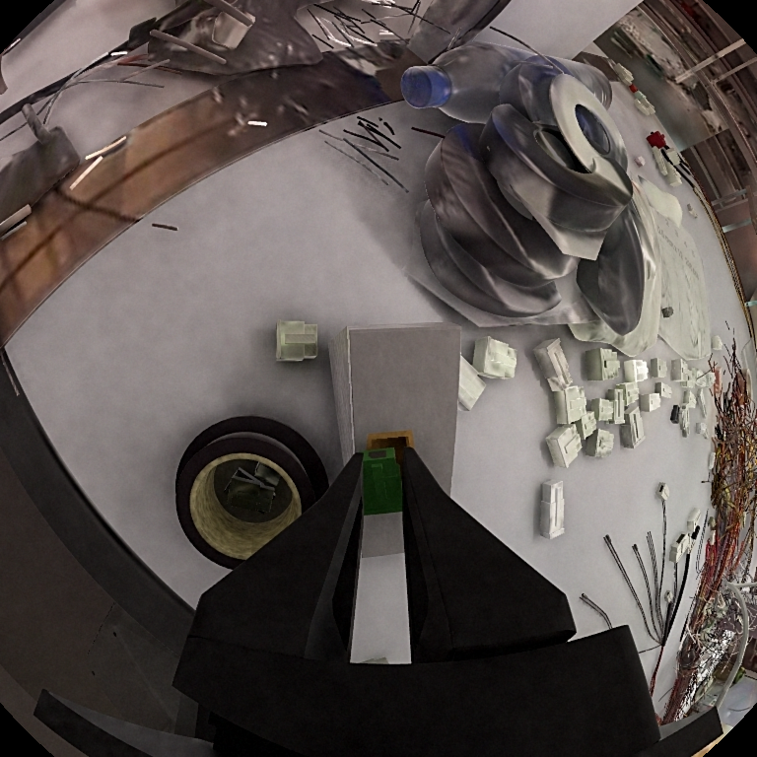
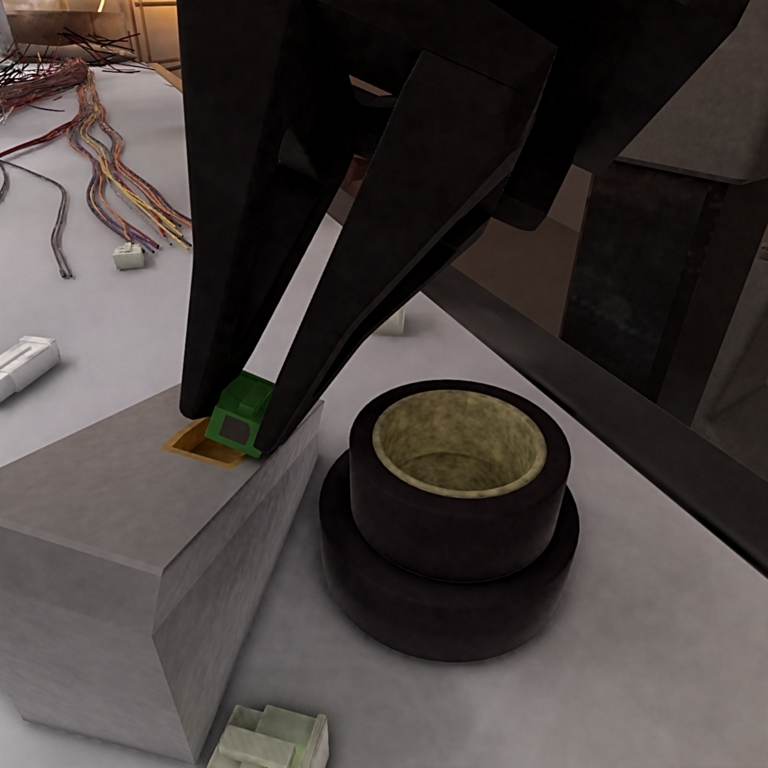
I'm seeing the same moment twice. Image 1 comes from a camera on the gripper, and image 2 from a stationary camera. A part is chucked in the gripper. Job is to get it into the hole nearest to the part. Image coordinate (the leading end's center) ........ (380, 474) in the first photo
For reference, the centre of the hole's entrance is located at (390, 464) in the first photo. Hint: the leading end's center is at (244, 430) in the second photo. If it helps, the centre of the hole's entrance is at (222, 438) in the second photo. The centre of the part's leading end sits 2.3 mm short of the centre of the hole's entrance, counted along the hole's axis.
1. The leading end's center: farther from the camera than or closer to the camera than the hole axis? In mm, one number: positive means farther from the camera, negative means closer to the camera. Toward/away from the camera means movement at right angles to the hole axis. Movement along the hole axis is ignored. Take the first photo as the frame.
1.0

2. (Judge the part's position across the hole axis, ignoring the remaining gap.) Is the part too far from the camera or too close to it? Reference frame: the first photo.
Too far from the camera, by 1.0 mm.
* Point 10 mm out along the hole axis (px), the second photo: (229, 396)
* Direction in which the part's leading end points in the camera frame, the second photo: [-0.40, 0.87, 0.30]

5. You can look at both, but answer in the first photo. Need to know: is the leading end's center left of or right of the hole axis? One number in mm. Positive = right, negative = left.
-4.4

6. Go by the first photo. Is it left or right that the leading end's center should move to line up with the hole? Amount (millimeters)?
Right, 4.4 mm
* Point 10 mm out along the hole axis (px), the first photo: (396, 480)
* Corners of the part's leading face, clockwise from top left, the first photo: (356, 450), (396, 445), (403, 496), (365, 500)
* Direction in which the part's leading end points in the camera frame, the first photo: [0.02, -0.26, 0.96]

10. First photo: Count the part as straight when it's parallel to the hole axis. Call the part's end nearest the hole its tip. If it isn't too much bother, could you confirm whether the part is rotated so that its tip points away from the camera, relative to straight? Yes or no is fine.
Yes

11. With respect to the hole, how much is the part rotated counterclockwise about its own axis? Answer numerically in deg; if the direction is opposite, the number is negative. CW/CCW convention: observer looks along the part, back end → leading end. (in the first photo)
6.6

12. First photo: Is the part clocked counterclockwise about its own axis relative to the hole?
Yes

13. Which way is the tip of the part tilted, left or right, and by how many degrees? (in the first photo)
Right, 9.3 degrees

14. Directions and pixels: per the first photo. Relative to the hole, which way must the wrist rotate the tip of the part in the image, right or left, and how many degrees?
Left, 9.3 degrees
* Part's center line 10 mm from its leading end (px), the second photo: (258, 392)
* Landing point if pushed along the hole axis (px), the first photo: (379, 471)

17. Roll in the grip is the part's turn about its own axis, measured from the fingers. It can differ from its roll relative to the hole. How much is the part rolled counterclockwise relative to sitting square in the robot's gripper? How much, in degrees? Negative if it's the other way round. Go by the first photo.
7.8
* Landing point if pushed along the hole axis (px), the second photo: (242, 440)

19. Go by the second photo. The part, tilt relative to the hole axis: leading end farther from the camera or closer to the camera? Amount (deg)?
Farther, 4.9°

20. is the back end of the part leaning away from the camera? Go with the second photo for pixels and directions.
no

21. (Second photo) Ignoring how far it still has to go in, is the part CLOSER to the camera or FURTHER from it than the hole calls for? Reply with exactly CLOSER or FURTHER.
FURTHER

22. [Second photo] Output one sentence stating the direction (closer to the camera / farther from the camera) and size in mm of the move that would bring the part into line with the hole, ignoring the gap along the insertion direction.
Move it 0.7 mm closer to the camera.

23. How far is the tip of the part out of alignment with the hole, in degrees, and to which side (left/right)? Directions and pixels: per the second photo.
8.9 degrees, left

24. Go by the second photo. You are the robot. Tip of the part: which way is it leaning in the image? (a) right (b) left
b
